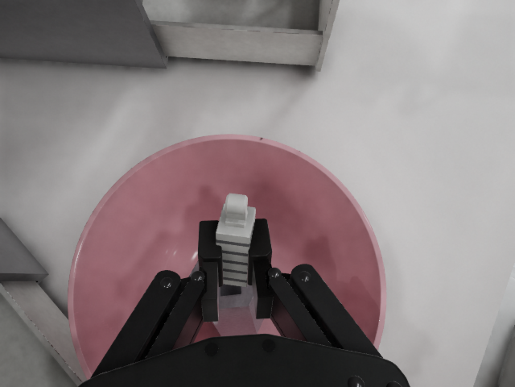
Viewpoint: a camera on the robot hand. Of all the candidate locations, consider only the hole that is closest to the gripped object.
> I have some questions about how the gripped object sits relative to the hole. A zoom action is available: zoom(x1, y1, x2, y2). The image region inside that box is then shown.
zoom(110, 177, 320, 387)
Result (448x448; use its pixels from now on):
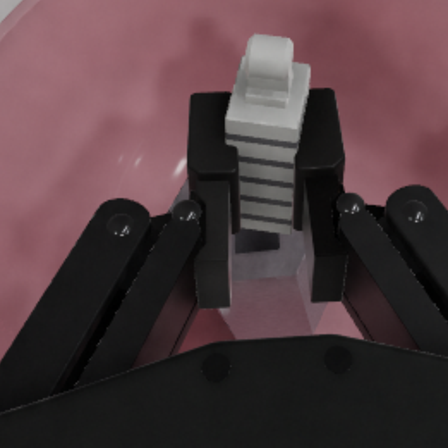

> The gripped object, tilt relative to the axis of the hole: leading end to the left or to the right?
left

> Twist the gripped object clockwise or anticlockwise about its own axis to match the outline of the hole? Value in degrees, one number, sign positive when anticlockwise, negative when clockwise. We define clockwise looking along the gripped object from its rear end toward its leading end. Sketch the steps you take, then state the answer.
Across its leading end, its midline runs from [237, 180] to [299, 189]
Matched to the hole, that would run from [236, 186] to [299, 184]
So it's rolled about 12° clockwise
Answer: +12

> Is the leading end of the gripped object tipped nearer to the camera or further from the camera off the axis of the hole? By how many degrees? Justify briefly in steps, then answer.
Leading end at [268, 185]
30 mm back along its center line: [269, 82]
If it were straight, that would be at [245, 107]
The difference has a component of 18.4 px further from the camera
At about 5.27 px/mm, that's 18.4 / 5.27 = 3.5 mm
Its rear end leans asin(3.5 / 30) = 7° that way, so its leading end points nearer to the camera
Answer: 7° nearer

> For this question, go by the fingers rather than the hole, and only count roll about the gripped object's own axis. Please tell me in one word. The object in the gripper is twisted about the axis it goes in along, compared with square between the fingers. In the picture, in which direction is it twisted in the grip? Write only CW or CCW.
CW

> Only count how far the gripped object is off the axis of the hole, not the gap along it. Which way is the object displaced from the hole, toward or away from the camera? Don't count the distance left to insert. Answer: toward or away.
toward

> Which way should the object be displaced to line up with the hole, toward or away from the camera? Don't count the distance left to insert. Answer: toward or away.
away

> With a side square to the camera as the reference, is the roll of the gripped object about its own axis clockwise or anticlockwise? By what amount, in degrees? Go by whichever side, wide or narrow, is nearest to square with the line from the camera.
9° clockwise

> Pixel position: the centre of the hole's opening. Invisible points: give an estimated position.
[248, 207]

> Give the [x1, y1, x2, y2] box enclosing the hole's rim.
[218, 162, 279, 255]

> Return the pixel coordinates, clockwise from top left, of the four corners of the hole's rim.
[218, 168], [274, 162], [279, 249], [219, 255]

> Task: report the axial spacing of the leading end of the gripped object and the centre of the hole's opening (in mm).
36.2

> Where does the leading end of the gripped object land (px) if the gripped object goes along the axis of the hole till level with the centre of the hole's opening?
[288, 253]
